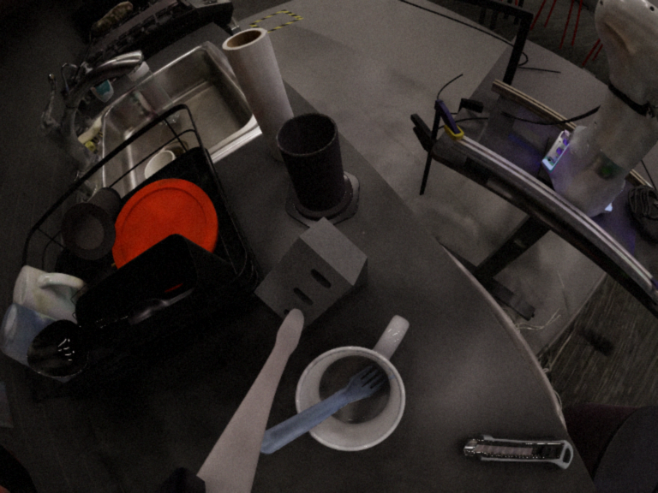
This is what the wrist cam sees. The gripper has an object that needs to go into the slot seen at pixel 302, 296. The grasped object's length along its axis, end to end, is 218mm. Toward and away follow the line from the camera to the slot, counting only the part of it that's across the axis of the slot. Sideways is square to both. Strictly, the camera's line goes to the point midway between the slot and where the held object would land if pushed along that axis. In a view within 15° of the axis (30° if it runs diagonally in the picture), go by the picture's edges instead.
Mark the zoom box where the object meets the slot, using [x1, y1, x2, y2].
[240, 270, 340, 370]
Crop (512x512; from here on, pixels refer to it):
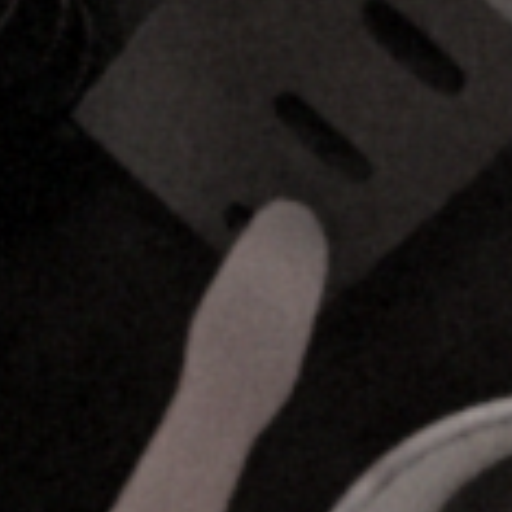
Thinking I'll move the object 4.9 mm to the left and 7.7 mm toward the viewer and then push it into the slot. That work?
No. Swing the object's rear end 3.6° to the left and 23.5° away from the viewer, pivoting on its leading end. Then make that move, and push it straight in.
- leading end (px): (304, 212)
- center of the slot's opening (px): (321, 139)
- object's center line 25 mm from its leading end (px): (284, 260)
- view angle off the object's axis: 17.7°
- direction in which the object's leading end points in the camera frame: [0.02, -0.06, 1.00]
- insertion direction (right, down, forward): [0.30, -0.34, 0.89]
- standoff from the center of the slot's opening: 8.1 mm
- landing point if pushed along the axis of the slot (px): (323, 186)
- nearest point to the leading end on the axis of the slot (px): (301, 164)
